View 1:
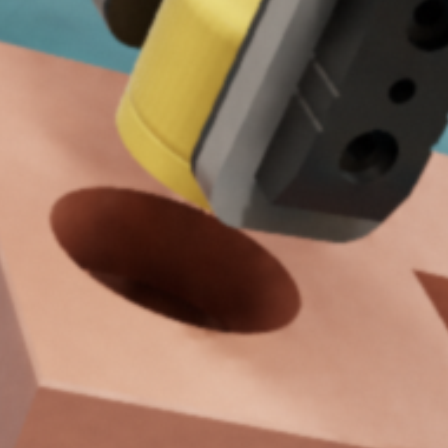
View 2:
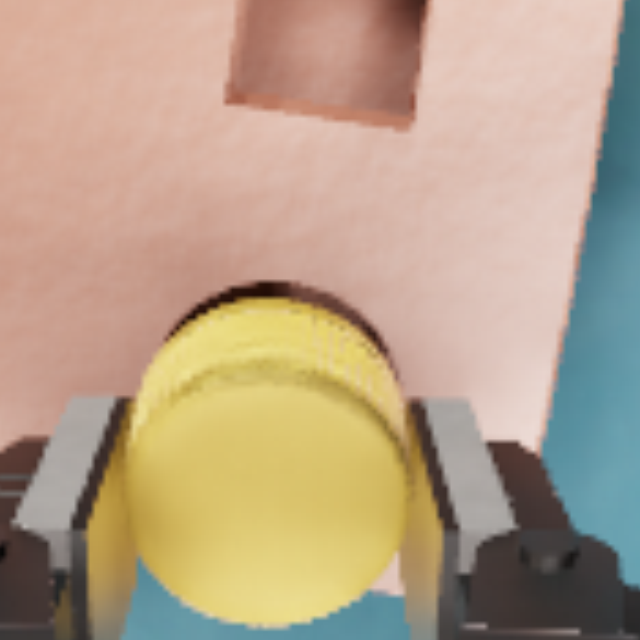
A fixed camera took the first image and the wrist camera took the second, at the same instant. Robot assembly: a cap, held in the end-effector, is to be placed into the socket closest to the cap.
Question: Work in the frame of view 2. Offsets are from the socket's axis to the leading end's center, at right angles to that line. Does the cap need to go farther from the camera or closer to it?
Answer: Farther from the camera, by 3 mm.
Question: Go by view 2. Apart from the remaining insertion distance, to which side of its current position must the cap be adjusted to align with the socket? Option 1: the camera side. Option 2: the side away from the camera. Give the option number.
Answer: 2
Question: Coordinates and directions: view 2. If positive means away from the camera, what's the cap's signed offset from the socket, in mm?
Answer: -3 mm
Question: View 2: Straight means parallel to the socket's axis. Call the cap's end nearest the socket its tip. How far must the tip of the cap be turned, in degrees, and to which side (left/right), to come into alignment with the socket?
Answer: 4.2 degrees, right
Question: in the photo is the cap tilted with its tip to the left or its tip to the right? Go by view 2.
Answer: left
